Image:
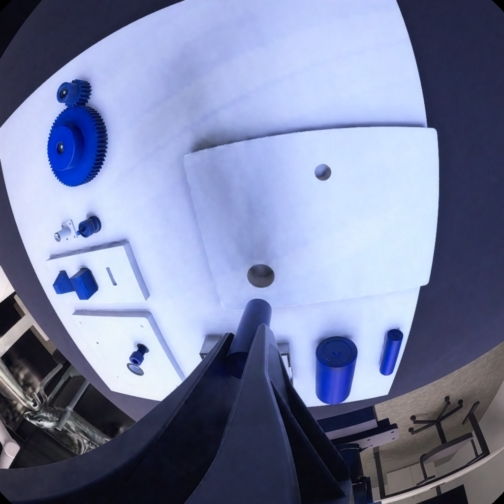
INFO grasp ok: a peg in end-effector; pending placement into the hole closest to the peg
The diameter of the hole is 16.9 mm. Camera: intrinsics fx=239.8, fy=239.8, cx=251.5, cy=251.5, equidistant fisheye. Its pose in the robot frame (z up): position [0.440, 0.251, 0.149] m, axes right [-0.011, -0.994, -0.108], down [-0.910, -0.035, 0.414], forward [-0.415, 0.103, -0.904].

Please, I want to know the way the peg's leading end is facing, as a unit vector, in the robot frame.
[-0.17, -0.04, -0.99]
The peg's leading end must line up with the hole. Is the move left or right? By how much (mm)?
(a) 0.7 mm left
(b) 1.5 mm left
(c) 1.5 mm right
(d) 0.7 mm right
b
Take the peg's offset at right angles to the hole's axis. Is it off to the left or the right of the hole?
right
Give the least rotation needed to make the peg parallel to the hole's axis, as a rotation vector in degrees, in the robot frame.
[2, -10, 0]
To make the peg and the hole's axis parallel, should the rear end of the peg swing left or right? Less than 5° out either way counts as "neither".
neither
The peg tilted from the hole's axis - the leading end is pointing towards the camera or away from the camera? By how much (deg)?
away, 9°
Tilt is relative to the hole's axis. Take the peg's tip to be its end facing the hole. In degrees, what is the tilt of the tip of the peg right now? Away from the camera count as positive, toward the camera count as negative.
+9°
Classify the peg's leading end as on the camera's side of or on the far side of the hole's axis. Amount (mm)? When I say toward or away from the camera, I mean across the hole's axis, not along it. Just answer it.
far side, 11.6 mm
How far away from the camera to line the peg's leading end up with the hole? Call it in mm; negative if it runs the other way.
-11.6
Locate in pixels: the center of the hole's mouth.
[260, 276]
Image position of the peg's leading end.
[258, 310]
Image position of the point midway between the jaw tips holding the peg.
[247, 332]
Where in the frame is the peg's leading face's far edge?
[256, 321]
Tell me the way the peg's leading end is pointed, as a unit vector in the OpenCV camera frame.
[0.14, -0.25, 0.96]
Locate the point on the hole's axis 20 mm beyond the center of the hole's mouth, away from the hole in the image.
[258, 294]
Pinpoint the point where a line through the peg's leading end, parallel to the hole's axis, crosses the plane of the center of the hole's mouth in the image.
[260, 291]
